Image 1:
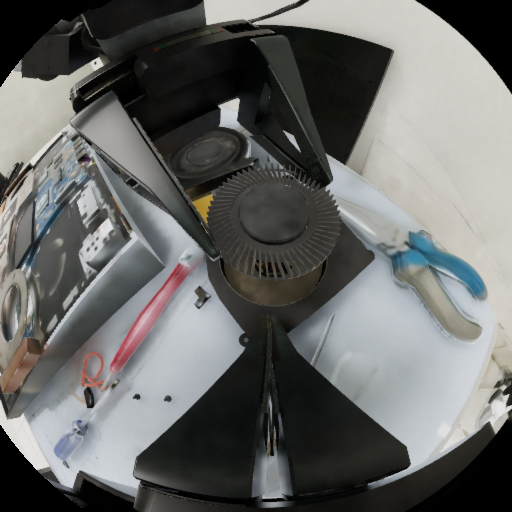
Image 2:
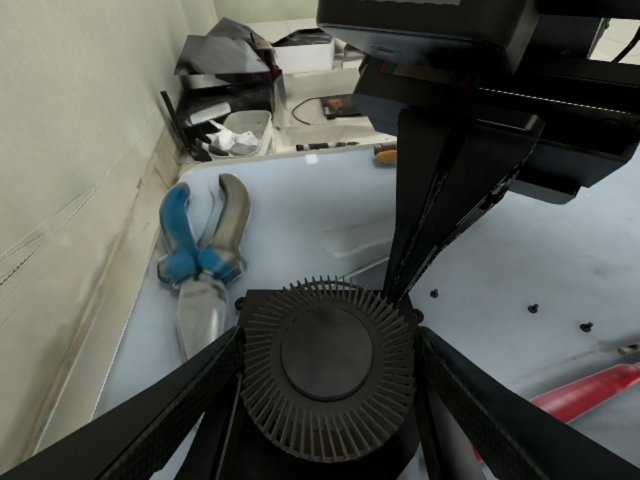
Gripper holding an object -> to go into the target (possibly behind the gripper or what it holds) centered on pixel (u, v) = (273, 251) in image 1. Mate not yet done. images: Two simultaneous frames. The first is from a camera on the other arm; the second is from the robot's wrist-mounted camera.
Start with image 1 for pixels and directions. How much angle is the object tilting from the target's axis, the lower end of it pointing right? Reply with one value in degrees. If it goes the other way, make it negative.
0

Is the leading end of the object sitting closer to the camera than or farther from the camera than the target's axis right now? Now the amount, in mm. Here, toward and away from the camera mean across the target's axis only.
4 mm farther

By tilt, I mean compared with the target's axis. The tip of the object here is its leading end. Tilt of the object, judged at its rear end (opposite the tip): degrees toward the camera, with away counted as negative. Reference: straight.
2°

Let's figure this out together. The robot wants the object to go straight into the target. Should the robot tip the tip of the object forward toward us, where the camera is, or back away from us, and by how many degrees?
Forward toward us, 2 degrees.
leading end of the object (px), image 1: [274, 216]
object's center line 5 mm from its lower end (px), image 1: [274, 209]
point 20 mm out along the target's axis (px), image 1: [273, 232]
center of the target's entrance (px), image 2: [335, 371]
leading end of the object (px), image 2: [326, 353]
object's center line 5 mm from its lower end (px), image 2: [326, 347]
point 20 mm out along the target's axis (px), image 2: [334, 354]
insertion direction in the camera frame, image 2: [0.06, 0.66, 0.75]
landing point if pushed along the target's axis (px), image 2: [329, 379]
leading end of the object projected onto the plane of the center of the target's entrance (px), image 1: [273, 245]
